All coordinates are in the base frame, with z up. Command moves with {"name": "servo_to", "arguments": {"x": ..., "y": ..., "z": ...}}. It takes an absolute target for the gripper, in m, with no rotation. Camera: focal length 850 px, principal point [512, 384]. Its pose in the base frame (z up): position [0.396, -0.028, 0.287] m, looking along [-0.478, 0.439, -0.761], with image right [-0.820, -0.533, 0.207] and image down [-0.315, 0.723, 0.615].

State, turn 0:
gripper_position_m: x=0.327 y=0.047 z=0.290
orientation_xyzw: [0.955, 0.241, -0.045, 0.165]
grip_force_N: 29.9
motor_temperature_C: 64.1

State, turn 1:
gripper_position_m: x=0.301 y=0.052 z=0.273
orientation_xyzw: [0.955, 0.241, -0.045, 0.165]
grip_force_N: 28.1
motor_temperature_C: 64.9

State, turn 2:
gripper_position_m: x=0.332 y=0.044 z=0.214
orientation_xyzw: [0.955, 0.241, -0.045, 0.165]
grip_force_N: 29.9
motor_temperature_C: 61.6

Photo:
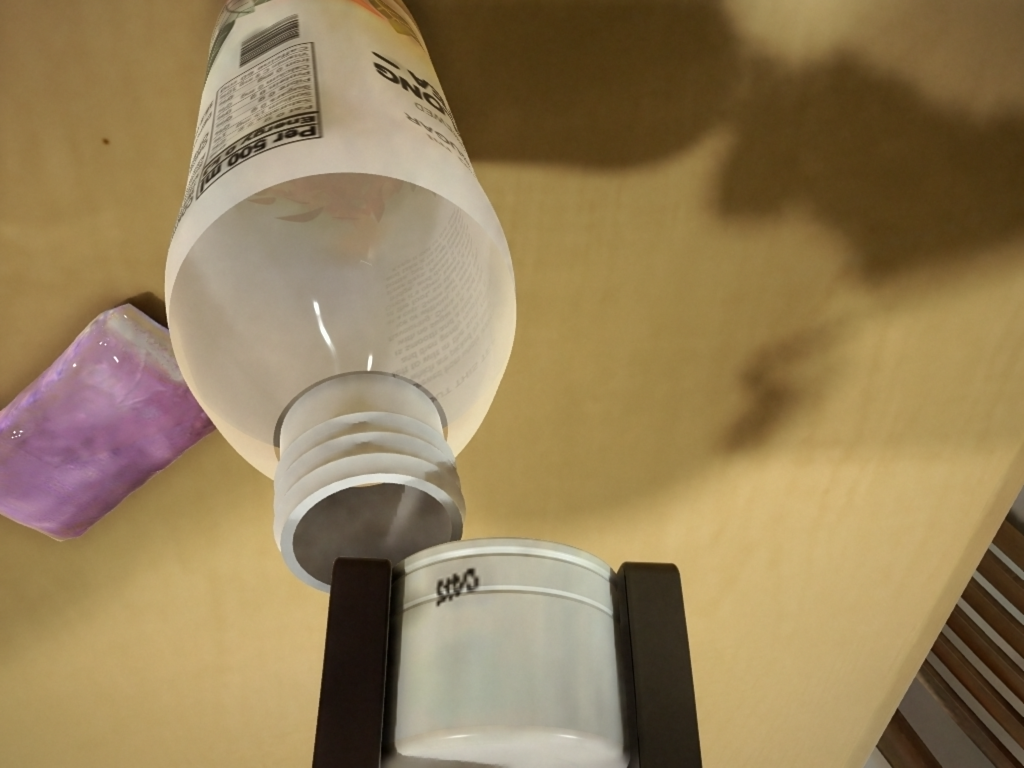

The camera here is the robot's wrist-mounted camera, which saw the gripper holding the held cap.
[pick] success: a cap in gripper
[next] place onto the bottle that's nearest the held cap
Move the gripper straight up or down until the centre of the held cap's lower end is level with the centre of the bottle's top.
{"name": "servo_to", "arguments": {"x": 0.332, "y": 0.044, "z": 0.205}}
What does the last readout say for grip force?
29.9 N
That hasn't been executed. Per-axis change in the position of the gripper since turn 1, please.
x=0.031 y=-0.008 z=-0.059
